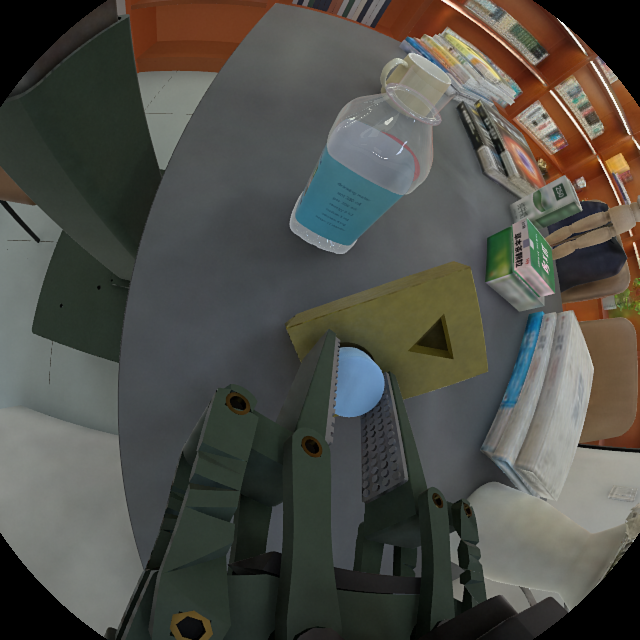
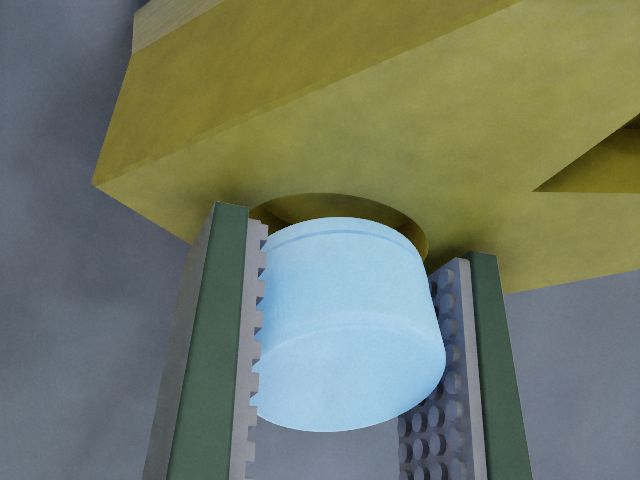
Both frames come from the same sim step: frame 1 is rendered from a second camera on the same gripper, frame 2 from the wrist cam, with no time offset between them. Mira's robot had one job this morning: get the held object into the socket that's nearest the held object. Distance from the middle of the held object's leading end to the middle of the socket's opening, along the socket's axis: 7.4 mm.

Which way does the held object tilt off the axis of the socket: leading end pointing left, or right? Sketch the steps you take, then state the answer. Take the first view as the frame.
Leading end at (345, 375)
10 mm back along its center line: (349, 382)
If it were straight, that would be at (344, 385)
The difference has a component of 4.9 px right
At about 2.03 px/mm, that's 4.9 / 2.03 = 2.4 mm
Its back end leans asin(2.4 / 10) = 14° that way, so its leading end points left
Final answer: left

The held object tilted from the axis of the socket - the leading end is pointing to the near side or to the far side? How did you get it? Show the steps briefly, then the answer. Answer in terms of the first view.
Leading end at (345, 375)
10 mm back along its center line: (349, 382)
If it were straight, that would be at (344, 385)
The difference has a component of 3.6 px to the near side
At about 1.72 px/mm, that's 3.6 / 1.72 = 2.1 mm
Its back end leans asin(2.1 / 10) = 12° that way, so its leading end points to the far side
Final answer: far side
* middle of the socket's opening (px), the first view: (346, 369)
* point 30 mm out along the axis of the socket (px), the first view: (342, 400)
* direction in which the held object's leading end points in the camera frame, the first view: [-0.11, -0.12, 0.99]
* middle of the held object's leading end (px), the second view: (328, 284)
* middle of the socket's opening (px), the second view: (332, 245)
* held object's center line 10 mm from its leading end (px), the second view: (335, 333)
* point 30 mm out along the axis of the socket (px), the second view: (314, 421)
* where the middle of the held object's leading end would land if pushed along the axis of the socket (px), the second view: (332, 245)
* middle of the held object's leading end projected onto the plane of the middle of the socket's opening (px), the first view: (346, 369)

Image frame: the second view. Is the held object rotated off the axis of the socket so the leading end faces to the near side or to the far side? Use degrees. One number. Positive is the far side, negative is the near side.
15

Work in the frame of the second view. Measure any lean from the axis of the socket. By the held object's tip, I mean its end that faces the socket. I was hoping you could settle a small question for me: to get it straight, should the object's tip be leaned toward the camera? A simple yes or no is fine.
Yes

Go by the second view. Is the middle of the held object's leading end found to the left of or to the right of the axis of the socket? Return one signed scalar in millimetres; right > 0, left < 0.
0.0
